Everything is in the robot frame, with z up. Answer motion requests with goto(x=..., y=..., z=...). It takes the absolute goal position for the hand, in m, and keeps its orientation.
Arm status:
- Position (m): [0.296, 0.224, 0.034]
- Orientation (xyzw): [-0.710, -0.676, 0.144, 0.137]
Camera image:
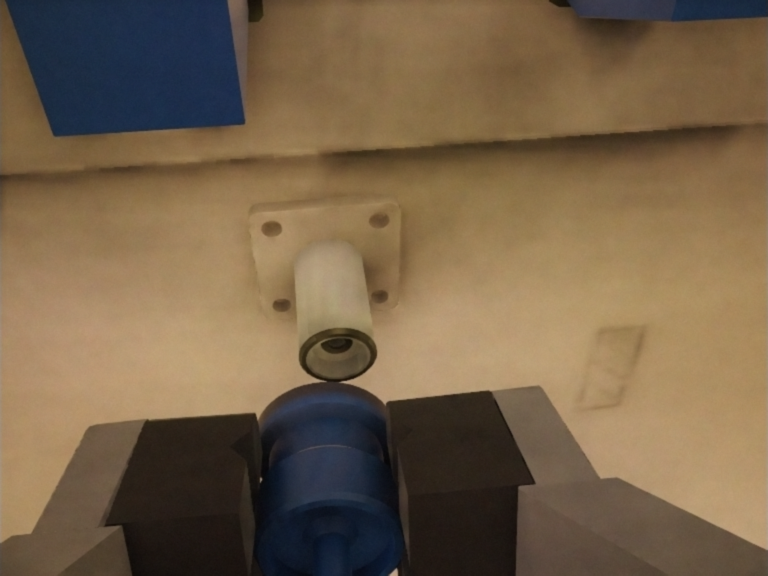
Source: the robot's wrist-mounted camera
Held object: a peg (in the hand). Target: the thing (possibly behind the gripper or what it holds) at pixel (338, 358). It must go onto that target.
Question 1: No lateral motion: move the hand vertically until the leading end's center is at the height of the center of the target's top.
goto(x=0.296, y=0.224, z=0.027)

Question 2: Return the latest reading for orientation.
[-0.710, -0.676, 0.144, 0.137]
